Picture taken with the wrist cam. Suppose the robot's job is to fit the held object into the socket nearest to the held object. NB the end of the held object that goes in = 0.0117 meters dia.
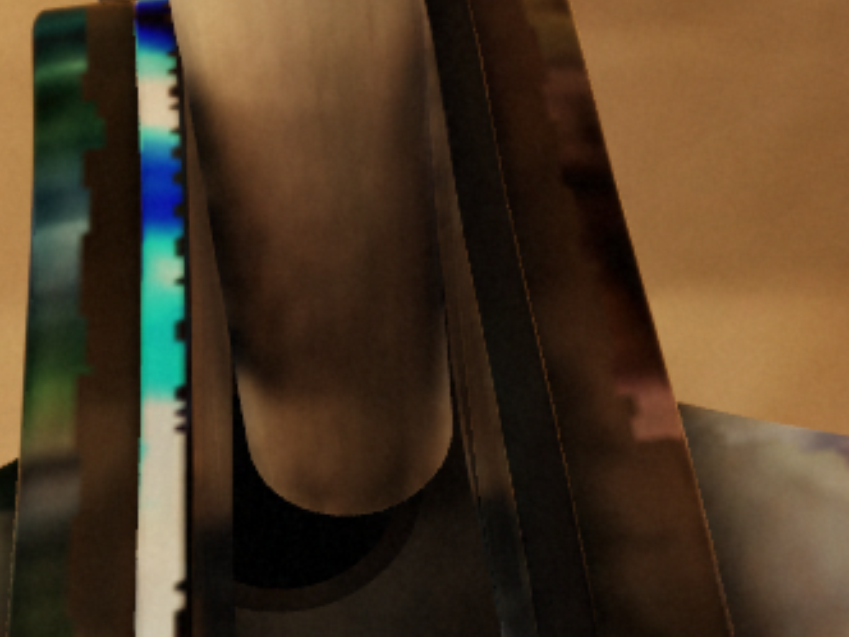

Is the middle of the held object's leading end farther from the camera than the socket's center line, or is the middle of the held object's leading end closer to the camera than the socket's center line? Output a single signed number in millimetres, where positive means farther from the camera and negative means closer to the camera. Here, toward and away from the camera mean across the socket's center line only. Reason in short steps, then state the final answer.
Leading end at (350, 437), socket at (285, 480)
Gap along the axis ≈ 0.9 mm
Pushed straight in, it lands at (351, 445)
Its miss has a component of 23.6 px farther from the camera
Scale that way ≈ 15.73 px/mm
Offset = 23.6 / 15.73 = 1.5 mm
Answer: +1.5
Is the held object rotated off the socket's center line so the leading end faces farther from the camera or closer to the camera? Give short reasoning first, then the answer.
Leading end at (350, 437)
20 mm back along its center line: (319, 181)
If it were straight, that would be at (323, 230)
The difference has a component of 52.9 px farther from the camera
At about 16.21 px/mm, that's 52.9 / 16.21 = 3.3 mm
Its tail end leans asin(3.3 / 20) = 9° that way, so its leading end points closer to the camera
Answer: Closer
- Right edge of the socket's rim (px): (399, 461)
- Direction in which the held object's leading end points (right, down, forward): [0.08, 0.78, 0.62]
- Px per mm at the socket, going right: 17.7
